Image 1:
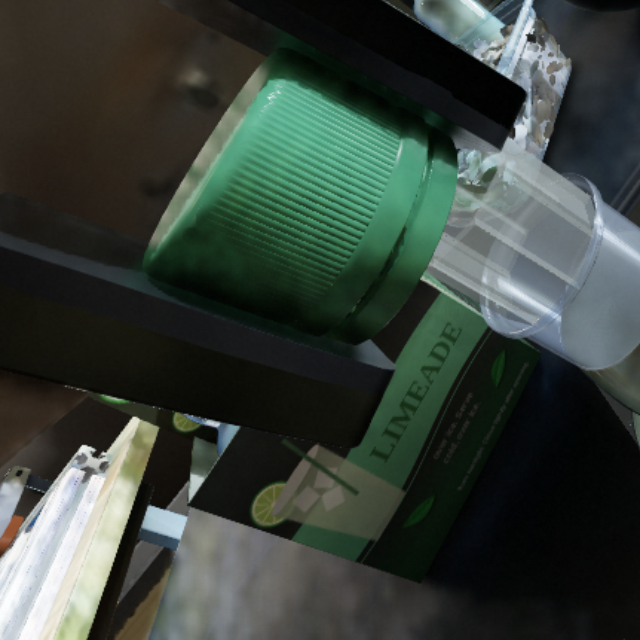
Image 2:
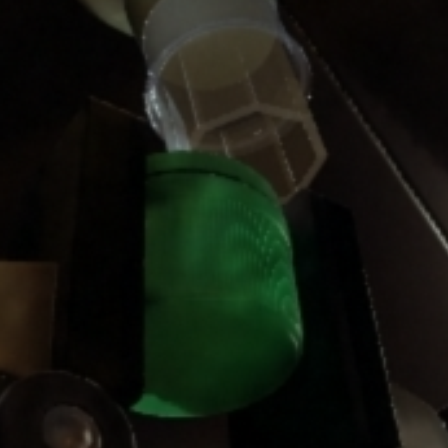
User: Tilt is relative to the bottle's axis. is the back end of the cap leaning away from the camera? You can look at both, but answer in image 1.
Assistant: no
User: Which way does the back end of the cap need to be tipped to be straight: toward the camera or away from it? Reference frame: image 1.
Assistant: The back end needs to be tipped away from the camera.
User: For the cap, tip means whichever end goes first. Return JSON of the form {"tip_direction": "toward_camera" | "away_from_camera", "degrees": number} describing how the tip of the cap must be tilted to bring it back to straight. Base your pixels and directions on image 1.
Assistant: {"tip_direction": "toward_camera", "degrees": 4}
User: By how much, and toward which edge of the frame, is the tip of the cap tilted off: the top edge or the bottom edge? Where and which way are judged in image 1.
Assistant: 6° toward the top edge
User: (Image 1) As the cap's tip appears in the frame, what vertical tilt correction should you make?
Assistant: Tip tilted down
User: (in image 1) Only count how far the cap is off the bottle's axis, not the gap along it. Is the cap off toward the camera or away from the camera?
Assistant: toward the camera
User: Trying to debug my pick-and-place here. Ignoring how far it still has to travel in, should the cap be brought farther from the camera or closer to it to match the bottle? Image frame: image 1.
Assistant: Farther
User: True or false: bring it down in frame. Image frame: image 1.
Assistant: False
